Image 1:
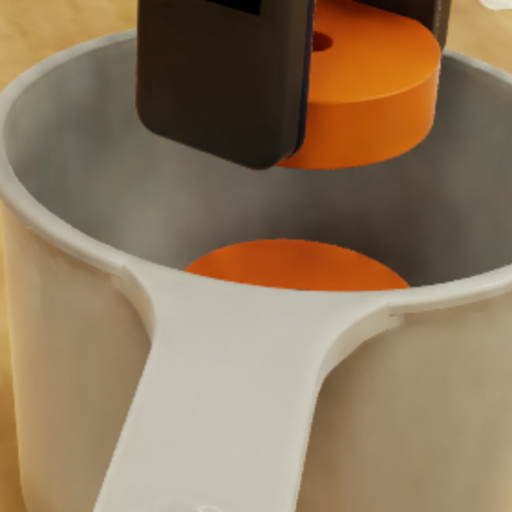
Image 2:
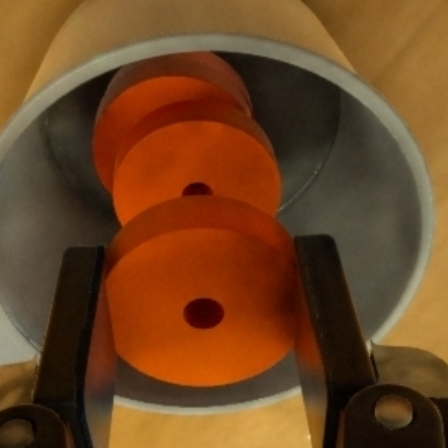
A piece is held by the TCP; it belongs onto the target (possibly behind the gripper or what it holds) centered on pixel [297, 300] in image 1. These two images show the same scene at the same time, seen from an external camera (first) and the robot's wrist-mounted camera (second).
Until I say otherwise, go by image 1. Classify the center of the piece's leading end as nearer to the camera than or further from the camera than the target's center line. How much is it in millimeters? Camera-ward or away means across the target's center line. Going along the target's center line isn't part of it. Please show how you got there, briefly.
Image 1: leading end at [301, 106], target at [297, 300]
Image 2: leading end at [202, 277], target at [197, 197]
Let g be the gap along the axis, d the offset away from image 1's camera, and s the offset to the right in image 1
s ≈ -1.8 mm
In image 1 it looks 26.6 mm out along the axis: 0.85 g + 0.53 d = 26.6
In image 2 it looks -0.2 mm across the axis (right is positive): 0.87 d + 0.49 s = -0.2
Solving: g = 30.8 mm, d = 0.8 mm
=> Further, 0.8 mm
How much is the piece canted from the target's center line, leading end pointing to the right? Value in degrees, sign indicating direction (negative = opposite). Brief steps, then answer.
Leading end at [301, 106]
10 mm back along its center line: [307, 40]
If it were straight, that would be at [307, 39]
The difference has a component of 0.7 px to the left
At about 7.41 px/mm, that's 0.7 / 7.41 = 0.1 mm
Its tail end leans asin(0.1 / 10) = 1° that way, so its leading end points to the right
=> 1
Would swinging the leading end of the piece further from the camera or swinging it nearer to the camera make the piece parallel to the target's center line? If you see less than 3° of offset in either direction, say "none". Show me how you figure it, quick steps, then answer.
Leading end at [301, 106]
10 mm back along its center line: [307, 40]
If it were straight, that would be at [307, 39]
The difference has a component of 0.9 px nearer to the camera
At about 2.86 px/mm, that's 0.9 / 2.86 = 0.3 mm
Its tail end leans asin(0.3 / 10) = 2° that way, so its leading end points further from the camera
=> none
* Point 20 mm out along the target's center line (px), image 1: [308, 179]
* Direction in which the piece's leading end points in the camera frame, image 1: [-0.07, 0.88, 0.47]
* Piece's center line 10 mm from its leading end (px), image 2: [203, 314]
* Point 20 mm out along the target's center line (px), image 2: [201, 251]
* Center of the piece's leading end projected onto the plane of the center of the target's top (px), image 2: [195, 189]
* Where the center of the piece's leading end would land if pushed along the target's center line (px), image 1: [285, 296]
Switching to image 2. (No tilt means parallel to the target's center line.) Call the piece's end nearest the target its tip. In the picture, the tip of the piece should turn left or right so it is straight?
left
